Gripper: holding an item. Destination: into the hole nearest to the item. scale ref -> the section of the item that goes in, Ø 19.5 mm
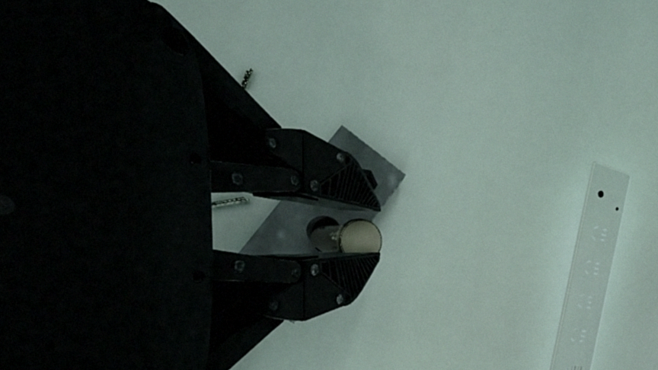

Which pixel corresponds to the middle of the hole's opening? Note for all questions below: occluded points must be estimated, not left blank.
[324, 231]
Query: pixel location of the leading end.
[324, 239]
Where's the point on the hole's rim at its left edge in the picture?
[306, 231]
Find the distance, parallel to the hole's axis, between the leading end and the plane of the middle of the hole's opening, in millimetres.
Can't tell exactly from nearly end-on: about 0 to 16 mm. A side view would settle it.
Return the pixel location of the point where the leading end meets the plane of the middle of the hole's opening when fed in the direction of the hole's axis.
[326, 239]
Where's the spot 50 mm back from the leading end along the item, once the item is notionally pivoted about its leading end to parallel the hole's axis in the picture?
[313, 240]
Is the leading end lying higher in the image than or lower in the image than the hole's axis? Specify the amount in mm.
lower, 6 mm
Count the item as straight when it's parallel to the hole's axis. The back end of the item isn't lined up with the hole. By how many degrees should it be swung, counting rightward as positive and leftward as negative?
-25°
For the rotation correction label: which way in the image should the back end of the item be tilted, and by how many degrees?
Left, 25°
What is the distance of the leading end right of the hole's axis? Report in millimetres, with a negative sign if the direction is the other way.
1
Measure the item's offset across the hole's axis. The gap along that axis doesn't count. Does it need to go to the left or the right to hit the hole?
left
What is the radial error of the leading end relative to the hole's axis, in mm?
6 mm
